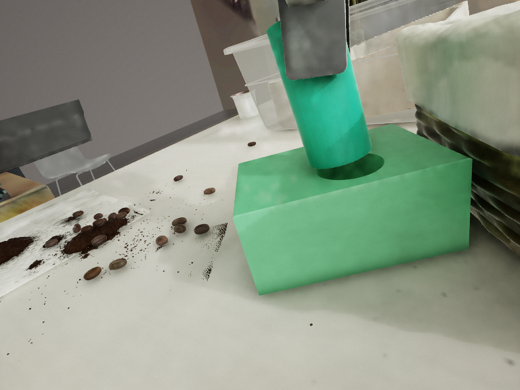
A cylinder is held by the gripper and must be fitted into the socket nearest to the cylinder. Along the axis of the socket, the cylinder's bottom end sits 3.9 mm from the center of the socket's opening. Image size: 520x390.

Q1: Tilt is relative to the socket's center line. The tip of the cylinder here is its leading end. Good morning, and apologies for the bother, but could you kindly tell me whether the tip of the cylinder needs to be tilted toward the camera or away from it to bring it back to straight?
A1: Away

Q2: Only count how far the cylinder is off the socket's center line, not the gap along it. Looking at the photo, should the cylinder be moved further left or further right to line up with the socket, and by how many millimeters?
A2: Further right, 3.3 mm

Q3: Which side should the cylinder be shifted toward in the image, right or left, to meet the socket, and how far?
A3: Right, 3.3 mm

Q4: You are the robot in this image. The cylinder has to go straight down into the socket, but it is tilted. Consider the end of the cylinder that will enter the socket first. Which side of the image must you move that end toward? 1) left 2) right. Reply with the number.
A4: 1

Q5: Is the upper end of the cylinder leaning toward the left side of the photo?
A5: Yes

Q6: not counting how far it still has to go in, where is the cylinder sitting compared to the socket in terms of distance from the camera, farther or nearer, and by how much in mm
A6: farther, 3.9 mm

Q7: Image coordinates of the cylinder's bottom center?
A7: (339, 155)

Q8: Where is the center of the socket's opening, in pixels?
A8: (348, 165)

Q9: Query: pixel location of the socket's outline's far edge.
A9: (346, 154)

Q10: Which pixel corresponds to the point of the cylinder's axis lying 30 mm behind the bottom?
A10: (321, 91)

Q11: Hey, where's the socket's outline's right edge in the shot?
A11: (384, 159)

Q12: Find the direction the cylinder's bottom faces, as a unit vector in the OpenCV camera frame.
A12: [0.35, 0.87, 0.34]

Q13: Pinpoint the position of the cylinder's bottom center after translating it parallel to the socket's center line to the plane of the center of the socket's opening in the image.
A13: (341, 163)
